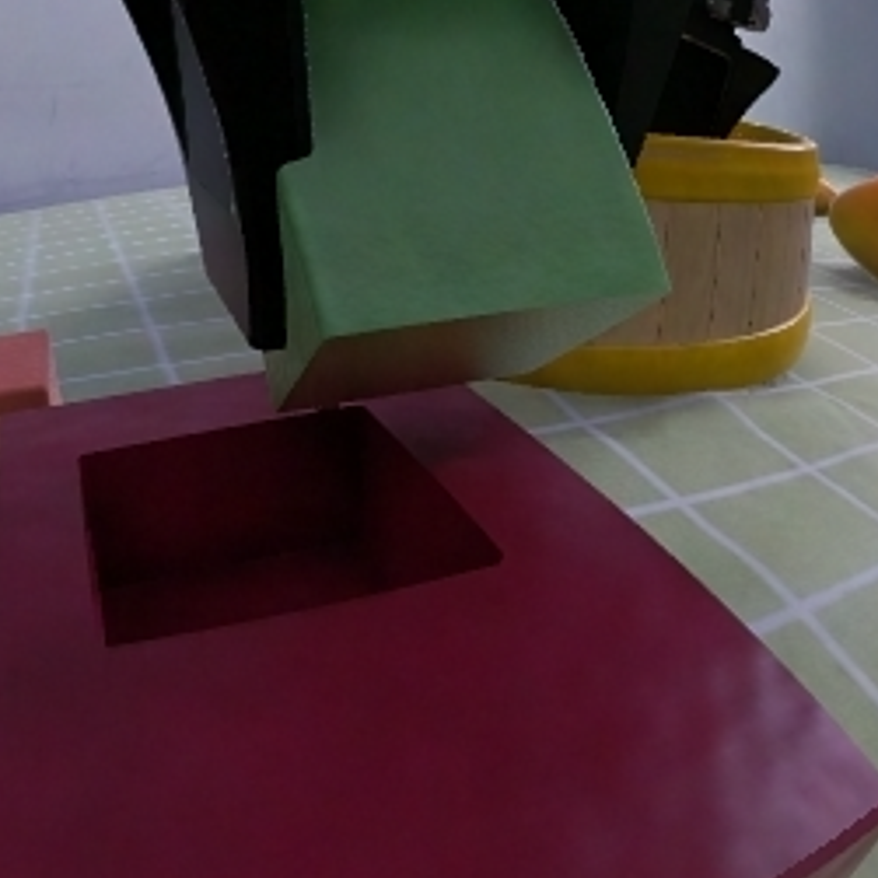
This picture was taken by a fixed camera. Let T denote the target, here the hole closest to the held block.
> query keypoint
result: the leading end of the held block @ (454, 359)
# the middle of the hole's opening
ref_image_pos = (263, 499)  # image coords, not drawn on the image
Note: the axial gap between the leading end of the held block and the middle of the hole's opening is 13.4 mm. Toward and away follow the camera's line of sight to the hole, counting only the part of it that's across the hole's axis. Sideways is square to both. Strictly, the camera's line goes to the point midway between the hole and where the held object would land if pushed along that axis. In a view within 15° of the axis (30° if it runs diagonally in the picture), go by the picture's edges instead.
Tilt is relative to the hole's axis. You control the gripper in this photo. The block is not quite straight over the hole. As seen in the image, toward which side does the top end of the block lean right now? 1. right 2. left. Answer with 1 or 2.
2
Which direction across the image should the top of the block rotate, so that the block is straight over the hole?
Right
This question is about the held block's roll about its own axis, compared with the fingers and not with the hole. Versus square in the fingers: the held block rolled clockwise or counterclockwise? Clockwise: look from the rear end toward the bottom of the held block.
clockwise
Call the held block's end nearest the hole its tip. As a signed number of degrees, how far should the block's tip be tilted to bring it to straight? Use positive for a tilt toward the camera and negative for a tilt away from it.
-32°
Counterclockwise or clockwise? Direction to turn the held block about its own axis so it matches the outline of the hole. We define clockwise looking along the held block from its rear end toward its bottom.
counterclockwise
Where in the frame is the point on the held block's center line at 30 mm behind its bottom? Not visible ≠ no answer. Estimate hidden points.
(375, 102)
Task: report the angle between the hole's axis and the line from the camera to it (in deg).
59°
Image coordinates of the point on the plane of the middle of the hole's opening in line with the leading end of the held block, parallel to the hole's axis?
(447, 476)
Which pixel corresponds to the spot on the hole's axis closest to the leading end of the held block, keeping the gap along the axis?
(256, 381)
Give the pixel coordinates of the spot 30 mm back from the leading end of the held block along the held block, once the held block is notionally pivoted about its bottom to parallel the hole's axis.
(441, 53)
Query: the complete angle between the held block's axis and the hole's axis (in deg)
34°
